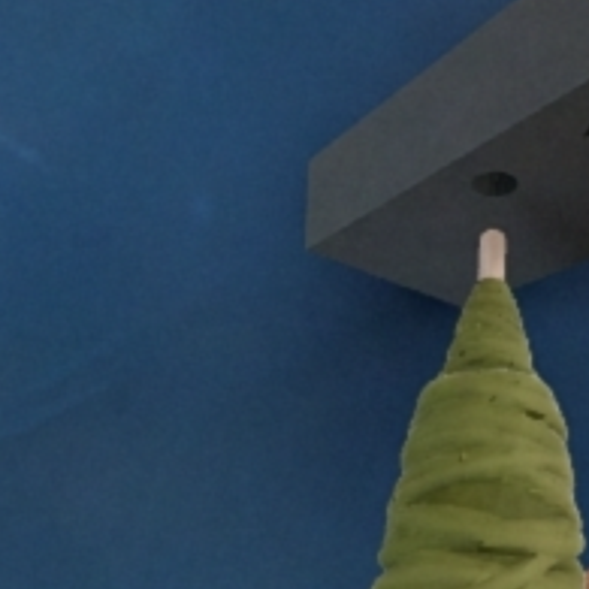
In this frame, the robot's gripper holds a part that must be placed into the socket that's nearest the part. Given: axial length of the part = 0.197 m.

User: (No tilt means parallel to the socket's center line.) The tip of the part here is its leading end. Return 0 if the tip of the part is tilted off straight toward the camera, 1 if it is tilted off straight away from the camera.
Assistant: 1

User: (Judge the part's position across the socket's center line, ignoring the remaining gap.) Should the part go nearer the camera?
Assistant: No

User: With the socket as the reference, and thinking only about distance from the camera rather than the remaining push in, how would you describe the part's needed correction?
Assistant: Further from the camera

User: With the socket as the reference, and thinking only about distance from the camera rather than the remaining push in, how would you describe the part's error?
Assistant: Closer to the camera than the target
